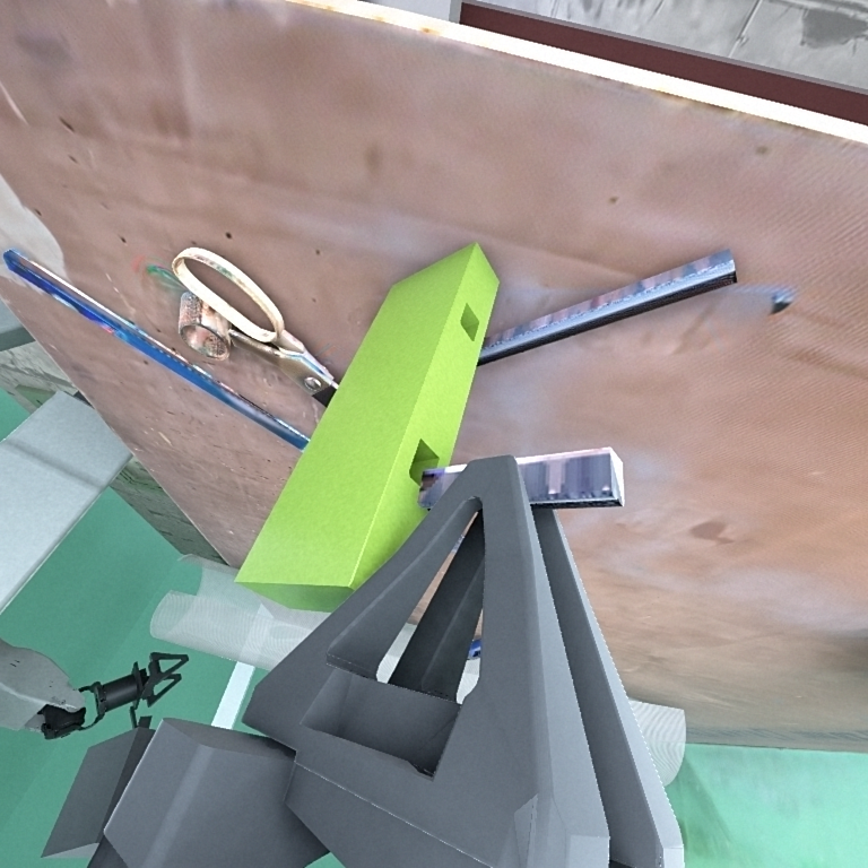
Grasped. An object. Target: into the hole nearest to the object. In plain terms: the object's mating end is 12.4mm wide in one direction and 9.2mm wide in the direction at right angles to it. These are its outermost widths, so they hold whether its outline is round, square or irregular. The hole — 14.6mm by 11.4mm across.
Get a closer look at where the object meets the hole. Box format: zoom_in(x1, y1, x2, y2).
zoom_in(380, 390, 570, 580)
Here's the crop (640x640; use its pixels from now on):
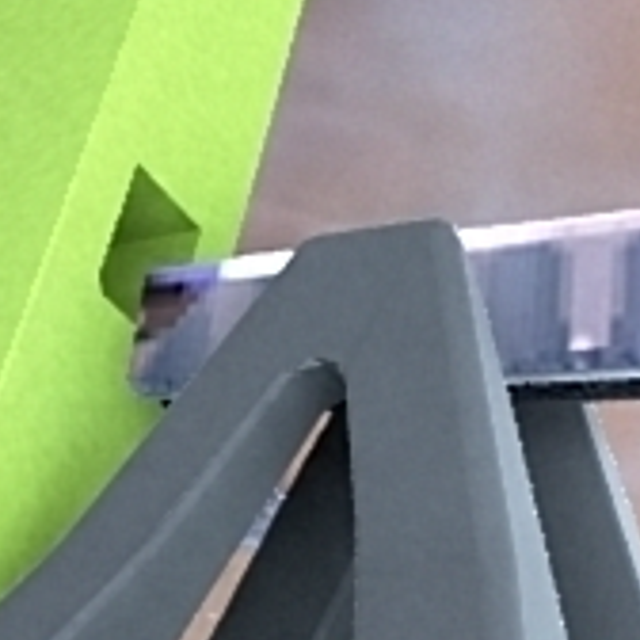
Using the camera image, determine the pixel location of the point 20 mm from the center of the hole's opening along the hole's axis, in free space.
[330, 224]
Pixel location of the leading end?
[166, 346]
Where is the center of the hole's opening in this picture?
[151, 256]
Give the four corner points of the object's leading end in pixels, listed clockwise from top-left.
[145, 270], [204, 306], [186, 421], [124, 390]
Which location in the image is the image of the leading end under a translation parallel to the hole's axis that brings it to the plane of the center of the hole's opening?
[160, 347]
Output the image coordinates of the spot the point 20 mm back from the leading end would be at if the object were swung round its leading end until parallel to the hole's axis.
[350, 322]
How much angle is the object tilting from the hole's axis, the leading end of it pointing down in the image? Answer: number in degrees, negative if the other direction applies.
-0.9
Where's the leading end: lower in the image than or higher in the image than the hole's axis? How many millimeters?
8.6 mm lower
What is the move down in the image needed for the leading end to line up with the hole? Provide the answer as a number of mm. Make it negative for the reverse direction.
-8.6
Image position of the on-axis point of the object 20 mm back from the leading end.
[348, 327]
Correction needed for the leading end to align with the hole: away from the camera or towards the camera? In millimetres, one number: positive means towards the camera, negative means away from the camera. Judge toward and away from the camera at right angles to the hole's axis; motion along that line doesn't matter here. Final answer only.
-0.7
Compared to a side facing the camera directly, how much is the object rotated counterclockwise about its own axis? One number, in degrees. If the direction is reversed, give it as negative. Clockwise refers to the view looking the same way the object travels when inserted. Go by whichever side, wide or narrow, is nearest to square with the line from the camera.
-23.6
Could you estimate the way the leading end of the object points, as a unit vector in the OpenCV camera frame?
[-0.78, 0.17, 0.60]
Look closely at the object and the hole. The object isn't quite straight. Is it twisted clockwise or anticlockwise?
anticlockwise
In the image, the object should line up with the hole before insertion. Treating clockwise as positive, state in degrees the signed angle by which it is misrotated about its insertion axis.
-11.7°
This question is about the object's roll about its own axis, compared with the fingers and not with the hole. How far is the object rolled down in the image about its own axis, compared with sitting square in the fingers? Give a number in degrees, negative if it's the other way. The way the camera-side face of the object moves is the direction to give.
10.2
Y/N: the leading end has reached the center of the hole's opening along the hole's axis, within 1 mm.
Yes
